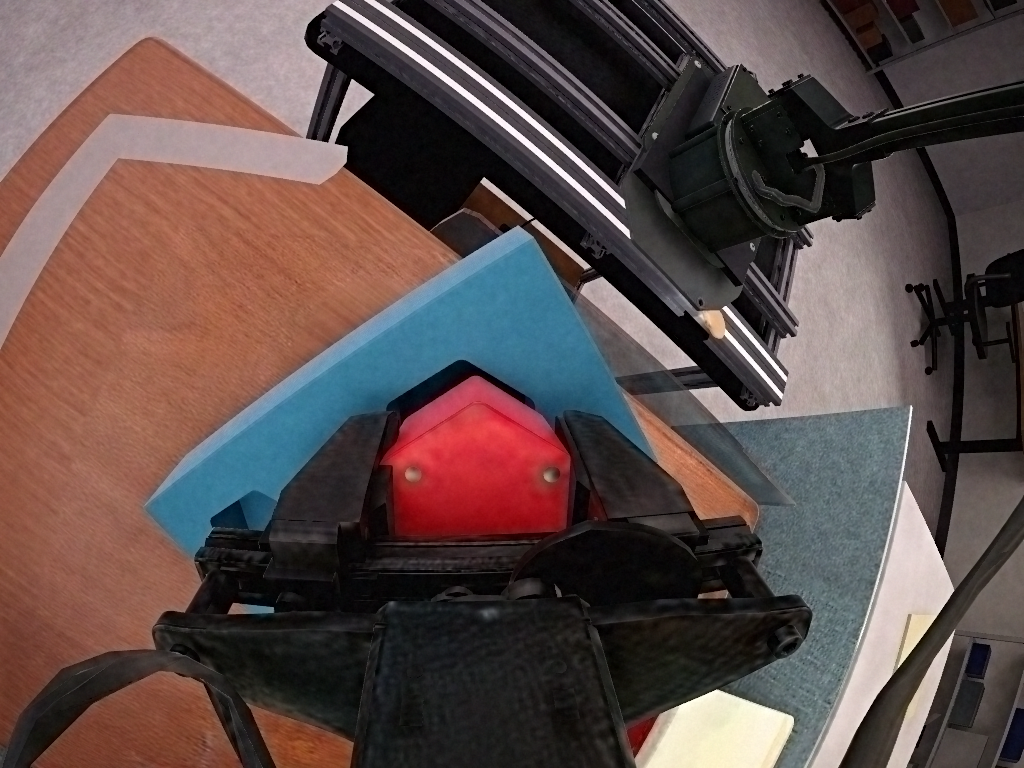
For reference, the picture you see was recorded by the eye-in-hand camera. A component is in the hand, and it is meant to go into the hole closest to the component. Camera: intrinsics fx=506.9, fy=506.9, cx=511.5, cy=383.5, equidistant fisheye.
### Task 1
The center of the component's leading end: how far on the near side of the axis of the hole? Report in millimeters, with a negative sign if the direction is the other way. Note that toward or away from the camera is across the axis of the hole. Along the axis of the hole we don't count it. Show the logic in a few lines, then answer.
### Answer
Leading end at x=477, y=457, hole at x=463, y=440
Gap along the axis ≈ 6.1 mm
Pushed straight in, it lands at x=476, y=446
Its miss has a component of 6.6 px to the far side
Scale that way ≈ 3.11 px/mm
Offset = 6.6 / 3.11 = 2.1 mm
Answer: -2.1

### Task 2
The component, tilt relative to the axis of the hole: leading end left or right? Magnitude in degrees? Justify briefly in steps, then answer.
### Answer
Leading end at x=477, y=457
30 mm back along its center line: x=479, y=497
If it were straight, that would be at x=481, y=526
The difference has a component of 1.0 px left
At about 4.61 px/mm, that's 1.0 / 4.61 = 0.2 mm
Its tail end leans asin(0.2 / 30) = 0° that way
Answer: 0°

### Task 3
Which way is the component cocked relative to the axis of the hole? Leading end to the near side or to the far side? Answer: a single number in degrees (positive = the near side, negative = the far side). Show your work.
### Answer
If it were straight, the component would be seen about 31° from end-on
It's seen about 17° from end-on
Its tail end leans 31 - 17 = 14° to the near side, so its leading end points to the far side
Answer: -14
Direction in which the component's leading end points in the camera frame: [-0.08, -0.14, 0.99]
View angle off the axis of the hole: 29°
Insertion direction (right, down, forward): [-0.09, -0.38, 0.92]
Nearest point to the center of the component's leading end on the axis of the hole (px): x=463, y=451
